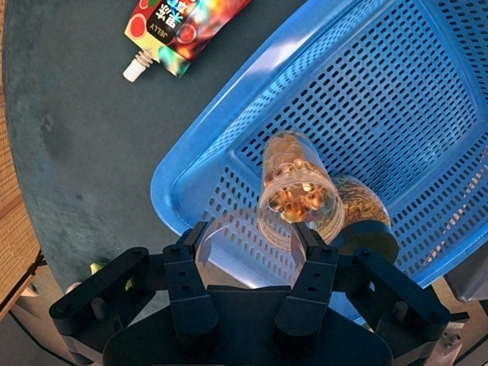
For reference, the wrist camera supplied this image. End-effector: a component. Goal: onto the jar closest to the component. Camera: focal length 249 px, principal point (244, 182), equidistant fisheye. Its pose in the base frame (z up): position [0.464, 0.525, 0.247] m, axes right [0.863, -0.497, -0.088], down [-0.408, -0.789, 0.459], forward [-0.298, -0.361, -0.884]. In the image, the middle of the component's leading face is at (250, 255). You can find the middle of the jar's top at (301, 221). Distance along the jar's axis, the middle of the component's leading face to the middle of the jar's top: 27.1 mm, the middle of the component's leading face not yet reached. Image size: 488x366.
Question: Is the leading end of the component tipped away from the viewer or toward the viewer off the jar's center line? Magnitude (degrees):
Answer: Away, 14.2°

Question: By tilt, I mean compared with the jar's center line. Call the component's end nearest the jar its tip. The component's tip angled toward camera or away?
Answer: away

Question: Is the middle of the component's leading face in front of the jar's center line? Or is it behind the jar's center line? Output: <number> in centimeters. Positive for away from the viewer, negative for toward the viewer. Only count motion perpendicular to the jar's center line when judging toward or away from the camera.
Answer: 0.14

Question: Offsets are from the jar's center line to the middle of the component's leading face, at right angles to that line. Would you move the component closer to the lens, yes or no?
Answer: Yes

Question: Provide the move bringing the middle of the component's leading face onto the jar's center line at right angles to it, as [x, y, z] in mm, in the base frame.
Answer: [27.8, -10.8, 0.0]

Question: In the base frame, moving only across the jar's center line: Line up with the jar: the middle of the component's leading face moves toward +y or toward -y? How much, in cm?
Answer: -y, 1.08 cm

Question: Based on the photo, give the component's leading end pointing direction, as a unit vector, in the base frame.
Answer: [-0.18, -0.19, -0.97]

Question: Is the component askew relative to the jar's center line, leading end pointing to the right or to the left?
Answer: Left
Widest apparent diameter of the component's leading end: 101 px
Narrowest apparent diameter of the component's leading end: 87 px
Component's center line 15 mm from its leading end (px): (250, 270)
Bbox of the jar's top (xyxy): [257, 181, 344, 253]
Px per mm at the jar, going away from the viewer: 1.3
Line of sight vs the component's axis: 29.5°
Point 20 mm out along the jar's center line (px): (305, 242)
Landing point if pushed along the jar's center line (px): (253, 225)
